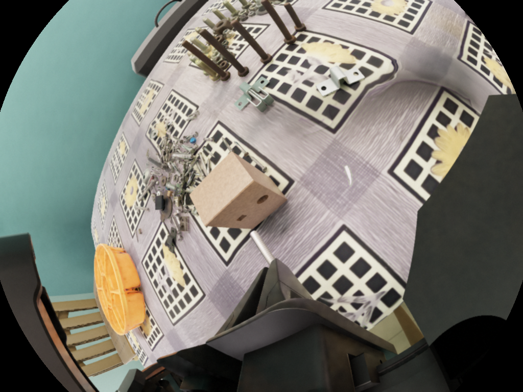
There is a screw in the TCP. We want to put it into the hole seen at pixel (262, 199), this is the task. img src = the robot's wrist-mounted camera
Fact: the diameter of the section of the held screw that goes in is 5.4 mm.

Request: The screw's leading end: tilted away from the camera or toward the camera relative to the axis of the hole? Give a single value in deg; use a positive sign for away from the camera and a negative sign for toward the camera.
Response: 6.0
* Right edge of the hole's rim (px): (268, 195)
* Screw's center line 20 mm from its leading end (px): (268, 257)
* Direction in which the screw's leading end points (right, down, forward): [-0.53, -0.70, 0.49]
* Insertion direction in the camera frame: [-0.54, -0.74, 0.39]
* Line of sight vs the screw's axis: 68.4°
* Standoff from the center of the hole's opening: 16.5 mm
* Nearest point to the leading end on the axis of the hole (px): (275, 217)
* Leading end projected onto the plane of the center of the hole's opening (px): (240, 213)
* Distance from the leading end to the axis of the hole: 18.6 mm
